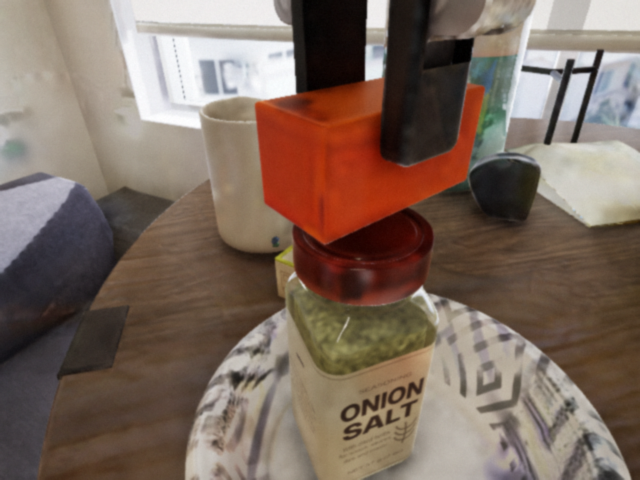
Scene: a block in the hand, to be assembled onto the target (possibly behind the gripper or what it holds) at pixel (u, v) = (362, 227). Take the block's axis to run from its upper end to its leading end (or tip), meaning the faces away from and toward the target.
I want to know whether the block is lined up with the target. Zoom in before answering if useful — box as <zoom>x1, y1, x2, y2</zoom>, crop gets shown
<zoom>230, 0, 560, 330</zoom>
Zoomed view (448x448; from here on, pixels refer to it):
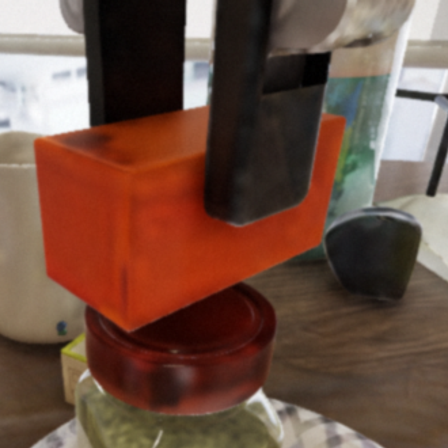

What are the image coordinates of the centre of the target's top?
(179, 309)

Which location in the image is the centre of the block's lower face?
(190, 261)

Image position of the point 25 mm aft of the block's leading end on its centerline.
(197, 148)

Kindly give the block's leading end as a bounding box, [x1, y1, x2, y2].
[44, 212, 321, 335]

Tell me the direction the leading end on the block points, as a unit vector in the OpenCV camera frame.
[0.01, 0.84, 0.55]

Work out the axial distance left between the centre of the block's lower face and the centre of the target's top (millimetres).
9.4 mm

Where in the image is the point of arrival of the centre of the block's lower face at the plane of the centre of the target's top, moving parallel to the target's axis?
(187, 297)

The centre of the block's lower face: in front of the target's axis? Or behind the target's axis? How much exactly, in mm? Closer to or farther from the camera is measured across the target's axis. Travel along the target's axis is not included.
behind, 5.6 mm

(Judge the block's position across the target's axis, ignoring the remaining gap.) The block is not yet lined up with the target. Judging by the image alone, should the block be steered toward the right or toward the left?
Toward the left

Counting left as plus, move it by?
1.8 mm
